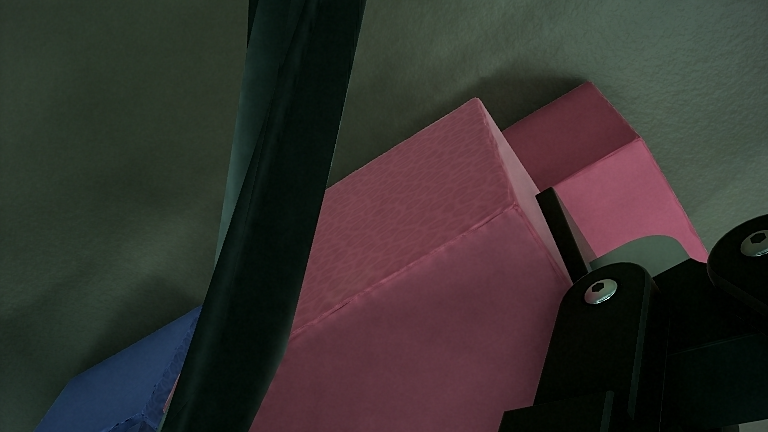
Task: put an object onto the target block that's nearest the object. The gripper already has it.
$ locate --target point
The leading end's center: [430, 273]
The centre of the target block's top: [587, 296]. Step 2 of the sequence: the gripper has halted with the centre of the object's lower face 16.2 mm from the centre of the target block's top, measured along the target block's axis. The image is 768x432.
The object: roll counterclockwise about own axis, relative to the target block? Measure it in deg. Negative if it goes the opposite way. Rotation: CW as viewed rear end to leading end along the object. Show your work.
Across its leading end, its midline runs from [323, 335] to [549, 205]
Matched to the target block, that would run from [322, 334] to [550, 207]
So it's rolled about 1° counterclockwise
=> 1

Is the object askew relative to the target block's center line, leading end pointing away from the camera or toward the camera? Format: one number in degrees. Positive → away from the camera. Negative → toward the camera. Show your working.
If it were straight, the object would be seen about 28° from end-on
It's seen about 28° from end-on
Its rear end leans 28 - 28 = 0°
=> 0

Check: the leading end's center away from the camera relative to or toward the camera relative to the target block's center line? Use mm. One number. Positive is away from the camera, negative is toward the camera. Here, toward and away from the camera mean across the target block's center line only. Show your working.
Leading end at [430, 273], target block at [587, 296]
Gap along the axis ≈ 16.2 mm
Pushed straight on, it lands at [430, 241]
Its miss has a component of 85.7 px toward the camera
Scale that way ≈ 3.64 px/mm
Offset = 85.7 / 3.64 = 23.5 mm
=> -23.5

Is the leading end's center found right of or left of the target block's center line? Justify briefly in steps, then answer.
Leading end at [430, 273], target block at [587, 296]
Gap along the axis ≈ 16.2 mm
Pushed straight on, it lands at [430, 241]
Its miss has a component of 140.9 px left
Scale that way ≈ 4.16 px/mm
Offset = 140.9 / 4.16 = 33.9 mm
=> left

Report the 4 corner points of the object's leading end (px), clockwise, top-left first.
[244, 240], [476, 92], [615, 307], [394, 421]

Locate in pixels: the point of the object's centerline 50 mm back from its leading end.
[430, 420]

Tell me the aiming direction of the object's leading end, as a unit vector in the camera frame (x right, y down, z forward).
[0.06, -0.40, 0.92]

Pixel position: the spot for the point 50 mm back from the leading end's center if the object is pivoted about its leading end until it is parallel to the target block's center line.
[434, 421]

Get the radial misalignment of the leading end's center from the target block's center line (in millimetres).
41.2 mm
